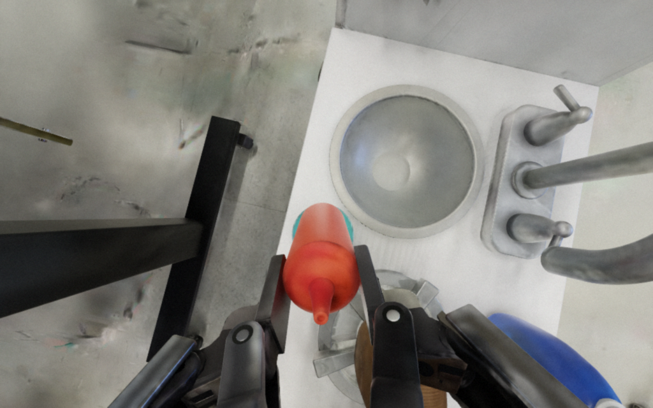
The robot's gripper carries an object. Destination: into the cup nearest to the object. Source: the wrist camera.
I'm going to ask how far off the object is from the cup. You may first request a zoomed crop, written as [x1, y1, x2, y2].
[180, 100, 420, 340]
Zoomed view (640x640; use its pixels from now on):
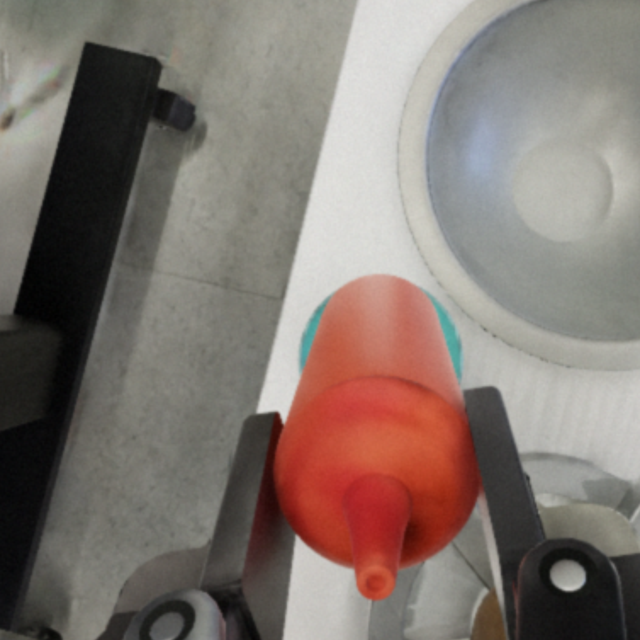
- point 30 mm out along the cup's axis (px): (380, 367)
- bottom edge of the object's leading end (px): (379, 387)
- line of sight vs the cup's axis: 3.3°
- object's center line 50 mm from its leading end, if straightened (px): (379, 335)
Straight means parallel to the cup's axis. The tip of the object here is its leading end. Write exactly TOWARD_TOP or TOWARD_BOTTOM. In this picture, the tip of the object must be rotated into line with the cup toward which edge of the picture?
TOWARD_BOTTOM
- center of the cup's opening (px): (380, 360)
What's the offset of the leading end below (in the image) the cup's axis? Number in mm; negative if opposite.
-8.5
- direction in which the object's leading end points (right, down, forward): [-0.01, -0.21, 0.98]
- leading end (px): (379, 331)
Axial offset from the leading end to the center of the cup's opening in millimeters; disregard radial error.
Unclear from nearly end-on: probably 4 to 26 mm. A side view would help.
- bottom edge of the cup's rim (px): (380, 440)
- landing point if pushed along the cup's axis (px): (379, 331)
